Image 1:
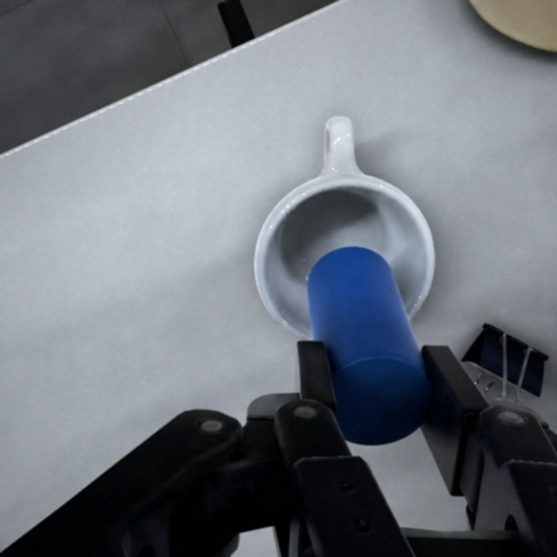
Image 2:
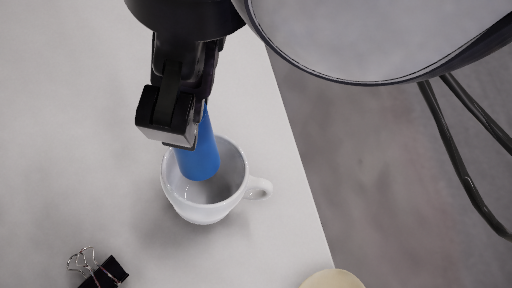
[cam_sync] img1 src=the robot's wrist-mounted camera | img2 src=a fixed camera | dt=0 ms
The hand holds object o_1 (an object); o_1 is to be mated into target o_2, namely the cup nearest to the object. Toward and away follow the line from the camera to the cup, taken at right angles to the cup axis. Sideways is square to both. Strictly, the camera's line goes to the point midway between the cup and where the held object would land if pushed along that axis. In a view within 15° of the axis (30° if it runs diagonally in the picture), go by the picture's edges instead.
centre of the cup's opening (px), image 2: (204, 168)
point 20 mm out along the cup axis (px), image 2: (206, 153)
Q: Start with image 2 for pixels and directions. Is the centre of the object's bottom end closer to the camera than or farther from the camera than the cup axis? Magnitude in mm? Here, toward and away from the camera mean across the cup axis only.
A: 0.0 mm
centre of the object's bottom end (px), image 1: (350, 284)
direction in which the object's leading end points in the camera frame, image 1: [-0.01, -0.49, 0.87]
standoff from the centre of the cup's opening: 5.9 mm
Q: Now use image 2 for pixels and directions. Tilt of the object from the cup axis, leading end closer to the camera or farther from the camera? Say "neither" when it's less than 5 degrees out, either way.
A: neither
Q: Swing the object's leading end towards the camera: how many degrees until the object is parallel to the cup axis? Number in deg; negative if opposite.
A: -3
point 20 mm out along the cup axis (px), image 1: (356, 286)
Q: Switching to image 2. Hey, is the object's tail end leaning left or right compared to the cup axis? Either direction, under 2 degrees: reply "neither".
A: left
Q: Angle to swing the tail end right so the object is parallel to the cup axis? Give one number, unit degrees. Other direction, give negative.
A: 11
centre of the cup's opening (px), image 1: (346, 268)
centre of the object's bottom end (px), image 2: (199, 163)
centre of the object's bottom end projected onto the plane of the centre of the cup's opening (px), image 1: (347, 279)
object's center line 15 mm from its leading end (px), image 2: (196, 151)
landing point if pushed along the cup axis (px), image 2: (199, 167)
